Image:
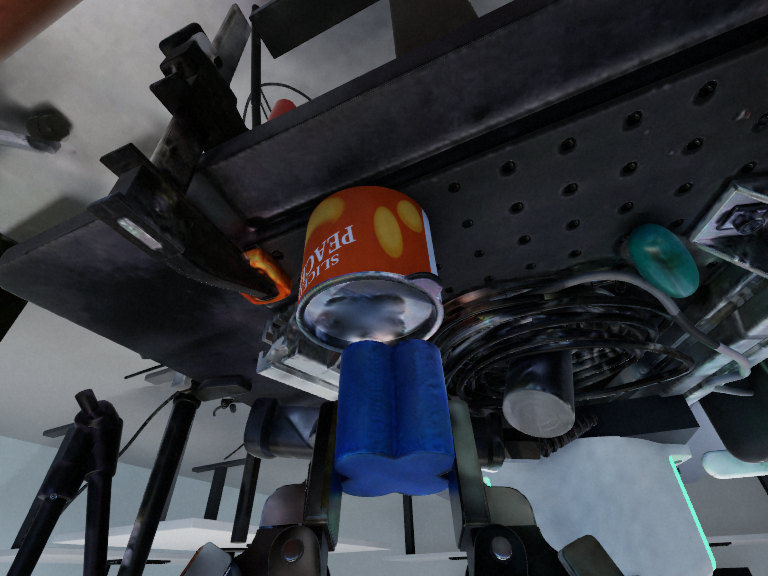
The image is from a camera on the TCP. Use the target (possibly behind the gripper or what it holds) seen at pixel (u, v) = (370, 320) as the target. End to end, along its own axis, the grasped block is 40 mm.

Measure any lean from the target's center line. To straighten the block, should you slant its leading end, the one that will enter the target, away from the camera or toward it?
toward
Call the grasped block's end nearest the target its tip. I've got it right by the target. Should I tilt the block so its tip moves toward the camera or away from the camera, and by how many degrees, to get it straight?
Tip toward the camera, 8°
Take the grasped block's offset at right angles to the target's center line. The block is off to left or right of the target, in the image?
Right
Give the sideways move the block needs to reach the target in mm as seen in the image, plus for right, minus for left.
-7.8 mm
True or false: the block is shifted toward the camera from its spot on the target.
True
